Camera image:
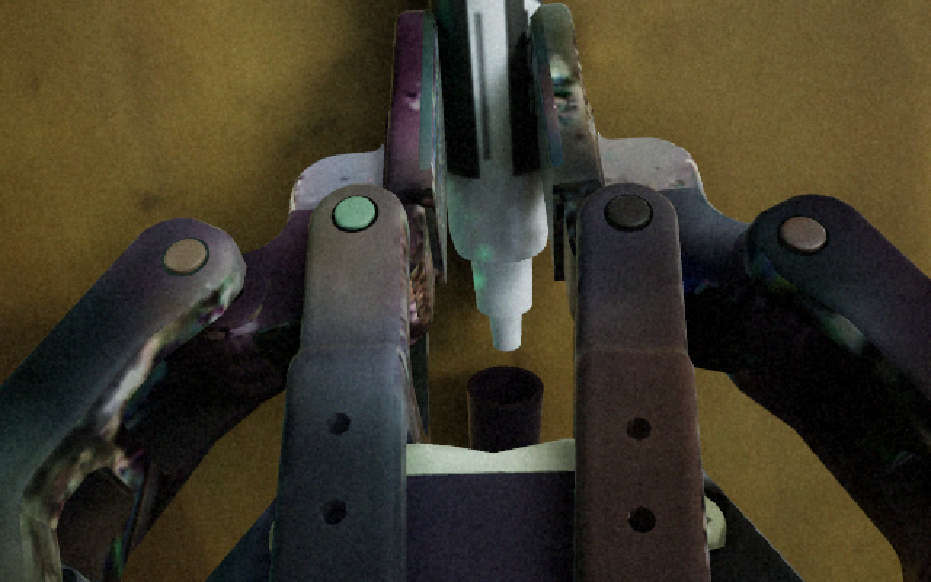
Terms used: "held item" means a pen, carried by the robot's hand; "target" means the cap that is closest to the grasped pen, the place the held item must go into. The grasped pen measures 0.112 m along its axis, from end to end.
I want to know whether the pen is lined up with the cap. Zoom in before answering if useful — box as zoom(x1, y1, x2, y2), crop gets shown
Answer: zoom(400, 210, 650, 460)
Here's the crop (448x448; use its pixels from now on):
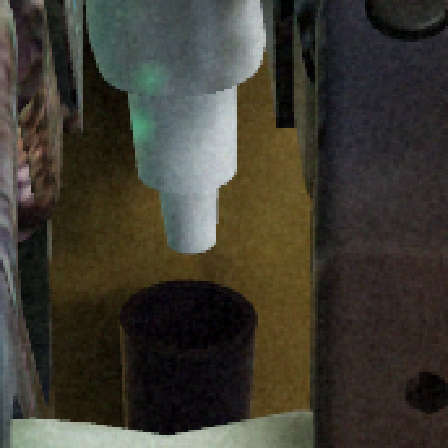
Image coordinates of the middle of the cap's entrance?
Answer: (188, 316)
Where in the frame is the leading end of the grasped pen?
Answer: (191, 240)
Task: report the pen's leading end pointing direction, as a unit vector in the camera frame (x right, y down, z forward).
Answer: [0.07, 0.88, 0.48]
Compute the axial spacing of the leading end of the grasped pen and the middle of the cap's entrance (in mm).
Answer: 9.4 mm
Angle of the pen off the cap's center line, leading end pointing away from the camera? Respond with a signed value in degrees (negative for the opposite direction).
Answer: +1
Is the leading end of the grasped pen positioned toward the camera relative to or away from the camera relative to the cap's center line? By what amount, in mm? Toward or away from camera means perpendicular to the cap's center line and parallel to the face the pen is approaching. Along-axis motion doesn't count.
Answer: Toward, 0.1 mm
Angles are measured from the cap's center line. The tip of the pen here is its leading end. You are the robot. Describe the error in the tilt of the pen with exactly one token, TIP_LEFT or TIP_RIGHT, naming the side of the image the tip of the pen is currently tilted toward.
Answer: TIP_RIGHT
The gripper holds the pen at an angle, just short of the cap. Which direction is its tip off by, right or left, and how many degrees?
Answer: Right, 4 degrees
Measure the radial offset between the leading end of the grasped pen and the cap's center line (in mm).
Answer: 0.2 mm
